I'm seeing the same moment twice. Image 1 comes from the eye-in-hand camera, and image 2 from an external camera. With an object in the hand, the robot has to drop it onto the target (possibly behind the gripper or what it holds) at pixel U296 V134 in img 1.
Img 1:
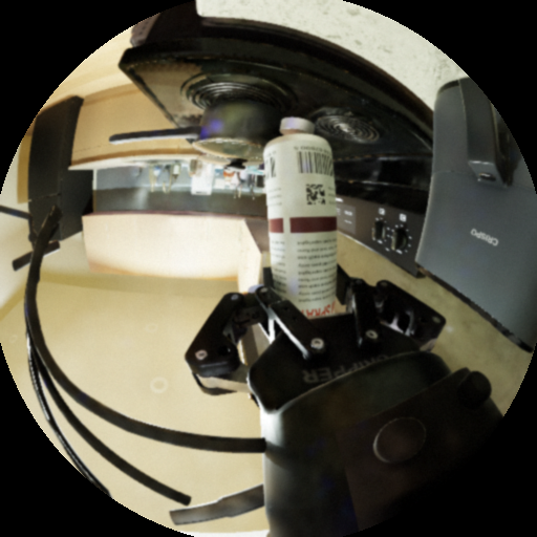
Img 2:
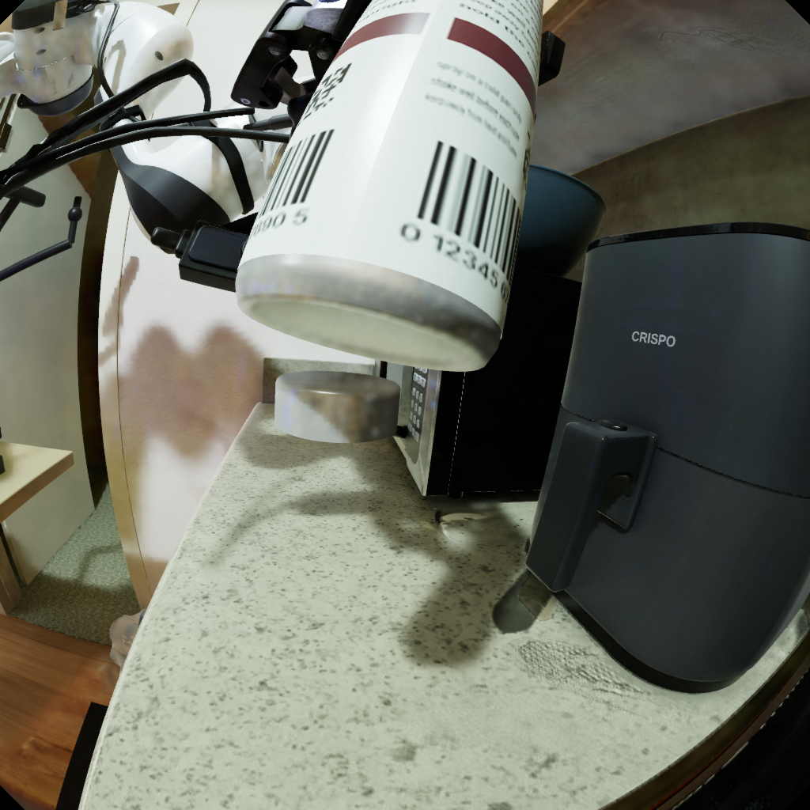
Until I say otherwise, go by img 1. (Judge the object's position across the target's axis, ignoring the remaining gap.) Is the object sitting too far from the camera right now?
Yes
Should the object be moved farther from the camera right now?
No
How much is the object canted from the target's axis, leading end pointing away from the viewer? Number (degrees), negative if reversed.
8
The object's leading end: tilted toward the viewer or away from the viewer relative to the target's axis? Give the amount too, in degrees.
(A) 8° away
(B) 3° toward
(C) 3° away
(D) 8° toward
A
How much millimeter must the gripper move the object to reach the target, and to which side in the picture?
1.9 mm to the left
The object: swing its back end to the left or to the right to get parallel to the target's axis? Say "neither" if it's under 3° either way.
left
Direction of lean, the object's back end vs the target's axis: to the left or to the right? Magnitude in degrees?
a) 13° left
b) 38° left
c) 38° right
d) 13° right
d
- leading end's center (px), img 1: x=296, y=145
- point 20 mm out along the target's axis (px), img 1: x=292, y=157
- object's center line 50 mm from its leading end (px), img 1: x=301, y=206
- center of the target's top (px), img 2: x=338, y=379
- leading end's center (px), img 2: x=359, y=340
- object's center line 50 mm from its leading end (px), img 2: x=416, y=142
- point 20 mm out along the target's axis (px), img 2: x=347, y=282
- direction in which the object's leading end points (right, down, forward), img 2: [-0.23, 0.97, -0.03]
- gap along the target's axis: 8.5 mm
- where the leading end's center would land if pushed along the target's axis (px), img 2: x=356, y=383
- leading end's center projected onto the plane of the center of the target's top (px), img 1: x=298, y=136
